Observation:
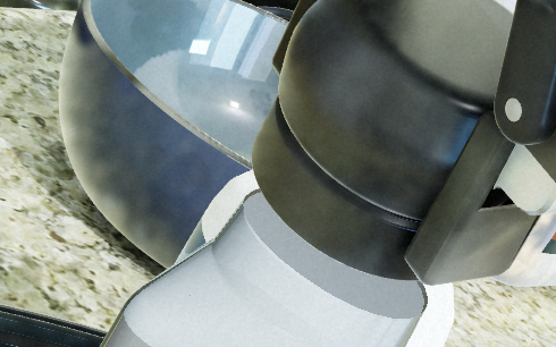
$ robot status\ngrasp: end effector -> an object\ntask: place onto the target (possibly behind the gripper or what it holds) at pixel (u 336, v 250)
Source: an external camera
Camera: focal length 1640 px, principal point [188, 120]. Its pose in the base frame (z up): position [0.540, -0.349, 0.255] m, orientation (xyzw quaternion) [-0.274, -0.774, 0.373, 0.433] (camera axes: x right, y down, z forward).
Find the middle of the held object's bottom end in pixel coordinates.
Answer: [359, 195]
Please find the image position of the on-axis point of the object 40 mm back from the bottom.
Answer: [450, 41]
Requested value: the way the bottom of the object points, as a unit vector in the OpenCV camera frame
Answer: [-0.36, 0.74, 0.57]
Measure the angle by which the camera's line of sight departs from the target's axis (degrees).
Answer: 68°
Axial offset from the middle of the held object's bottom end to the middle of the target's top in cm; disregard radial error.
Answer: 1.02 cm
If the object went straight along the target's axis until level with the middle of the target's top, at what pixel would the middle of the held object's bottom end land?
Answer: [334, 236]
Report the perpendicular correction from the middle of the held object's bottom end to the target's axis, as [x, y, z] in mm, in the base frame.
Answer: [5.1, 3.2, 0.0]
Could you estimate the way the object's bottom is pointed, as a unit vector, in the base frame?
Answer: [-0.26, -0.04, -0.97]
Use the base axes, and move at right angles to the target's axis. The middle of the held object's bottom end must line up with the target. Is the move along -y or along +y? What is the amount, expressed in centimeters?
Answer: +y, 0.32 cm
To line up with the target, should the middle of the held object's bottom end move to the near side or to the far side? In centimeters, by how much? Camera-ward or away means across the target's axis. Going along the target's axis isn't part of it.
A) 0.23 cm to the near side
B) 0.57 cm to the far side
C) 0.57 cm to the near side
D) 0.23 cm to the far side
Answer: C
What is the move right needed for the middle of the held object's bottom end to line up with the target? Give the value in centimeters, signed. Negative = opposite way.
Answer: 0.19
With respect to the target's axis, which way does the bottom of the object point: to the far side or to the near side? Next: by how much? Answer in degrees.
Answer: Far side, 15°
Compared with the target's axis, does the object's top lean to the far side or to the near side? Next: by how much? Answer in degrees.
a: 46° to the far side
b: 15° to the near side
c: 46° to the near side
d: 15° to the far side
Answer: b
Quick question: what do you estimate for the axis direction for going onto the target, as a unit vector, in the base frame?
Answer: [0.00, 0.00, -1.00]
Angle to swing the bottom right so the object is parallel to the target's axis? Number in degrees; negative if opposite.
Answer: -1
